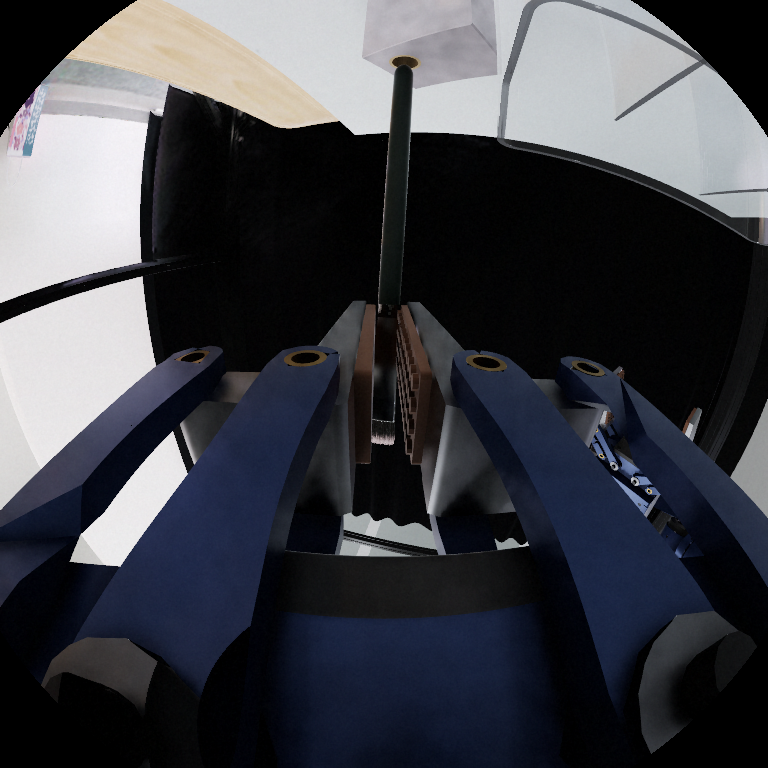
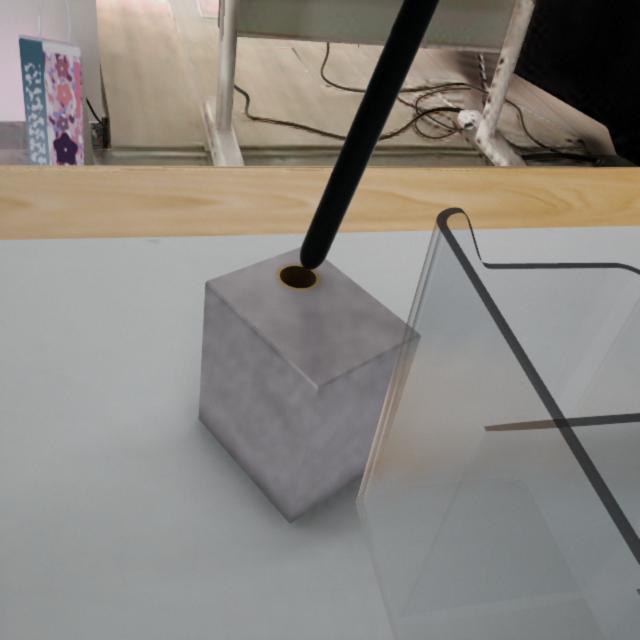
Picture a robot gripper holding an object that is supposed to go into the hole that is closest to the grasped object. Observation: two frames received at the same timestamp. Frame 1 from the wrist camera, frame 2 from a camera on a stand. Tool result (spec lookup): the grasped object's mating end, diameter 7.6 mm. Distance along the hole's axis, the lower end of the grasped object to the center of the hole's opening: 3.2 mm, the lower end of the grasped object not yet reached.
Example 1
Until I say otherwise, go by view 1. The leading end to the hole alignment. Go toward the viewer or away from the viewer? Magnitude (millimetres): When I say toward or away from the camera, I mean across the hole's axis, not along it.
2.1 mm away

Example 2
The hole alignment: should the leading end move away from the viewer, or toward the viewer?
away

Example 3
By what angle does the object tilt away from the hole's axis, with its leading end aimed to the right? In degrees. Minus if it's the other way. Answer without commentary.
1

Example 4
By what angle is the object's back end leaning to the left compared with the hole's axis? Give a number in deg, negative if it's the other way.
1

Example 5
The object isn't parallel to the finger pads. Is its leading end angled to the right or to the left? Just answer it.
right

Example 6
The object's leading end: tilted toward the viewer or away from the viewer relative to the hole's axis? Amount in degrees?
12° away
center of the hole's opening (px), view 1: (405, 62)
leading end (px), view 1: (404, 65)
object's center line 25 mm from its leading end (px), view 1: (401, 108)
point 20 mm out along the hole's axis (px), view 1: (403, 99)
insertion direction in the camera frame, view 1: [0.05, -0.91, -0.42]
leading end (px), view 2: (306, 267)
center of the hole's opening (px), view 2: (298, 276)
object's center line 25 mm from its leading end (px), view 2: (338, 193)
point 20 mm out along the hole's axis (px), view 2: (307, 217)
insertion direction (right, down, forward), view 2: [-0.15, 0.75, 0.64]
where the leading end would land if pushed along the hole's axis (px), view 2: (305, 276)
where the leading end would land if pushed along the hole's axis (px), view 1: (404, 60)
